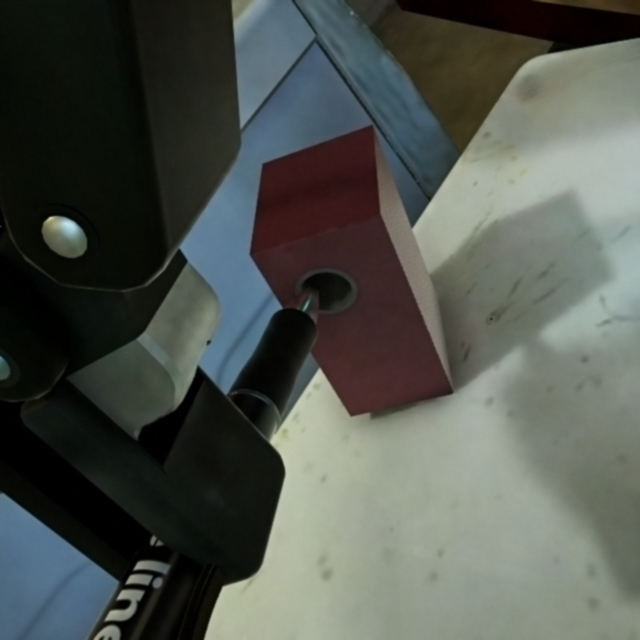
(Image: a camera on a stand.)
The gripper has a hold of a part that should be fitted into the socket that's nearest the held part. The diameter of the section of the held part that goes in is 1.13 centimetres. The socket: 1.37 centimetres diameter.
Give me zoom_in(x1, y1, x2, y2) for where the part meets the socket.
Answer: zoom_in(130, 180, 430, 480)
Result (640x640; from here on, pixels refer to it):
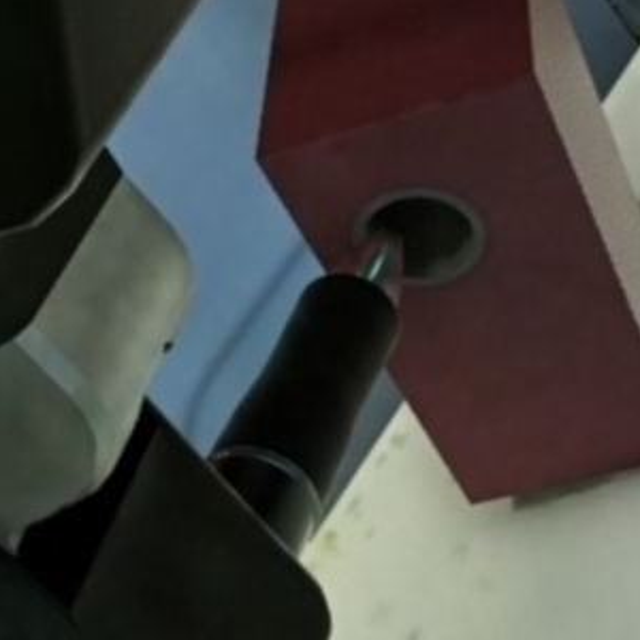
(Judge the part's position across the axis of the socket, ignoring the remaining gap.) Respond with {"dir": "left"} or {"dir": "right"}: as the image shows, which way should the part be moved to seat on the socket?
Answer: {"dir": "right"}
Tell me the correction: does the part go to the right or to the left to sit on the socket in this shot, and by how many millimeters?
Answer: To the right, 4 millimeters
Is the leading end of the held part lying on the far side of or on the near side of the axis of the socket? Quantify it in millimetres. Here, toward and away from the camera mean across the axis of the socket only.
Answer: Near side, 5 mm
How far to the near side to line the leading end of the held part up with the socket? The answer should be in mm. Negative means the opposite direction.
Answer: -5
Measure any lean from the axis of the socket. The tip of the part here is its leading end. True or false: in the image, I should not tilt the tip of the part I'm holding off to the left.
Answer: False
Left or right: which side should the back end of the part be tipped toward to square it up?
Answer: Right
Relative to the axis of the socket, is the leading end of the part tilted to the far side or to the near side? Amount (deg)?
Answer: Far side, 17°
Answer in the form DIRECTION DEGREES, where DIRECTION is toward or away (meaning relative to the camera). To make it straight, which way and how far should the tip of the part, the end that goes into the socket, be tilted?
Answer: toward 17
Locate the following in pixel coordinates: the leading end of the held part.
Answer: [389, 239]
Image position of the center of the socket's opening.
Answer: [418, 239]
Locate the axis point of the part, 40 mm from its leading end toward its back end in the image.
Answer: [295, 427]
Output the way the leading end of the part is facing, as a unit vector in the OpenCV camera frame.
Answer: [0.21, -0.47, 0.86]
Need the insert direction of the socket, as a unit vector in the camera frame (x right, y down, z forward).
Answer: [0.02, -0.72, 0.70]
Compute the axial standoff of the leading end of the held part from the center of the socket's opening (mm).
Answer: 5 mm
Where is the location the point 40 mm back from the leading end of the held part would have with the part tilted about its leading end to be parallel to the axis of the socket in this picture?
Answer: [379, 523]
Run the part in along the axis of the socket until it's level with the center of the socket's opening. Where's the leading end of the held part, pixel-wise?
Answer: [390, 208]
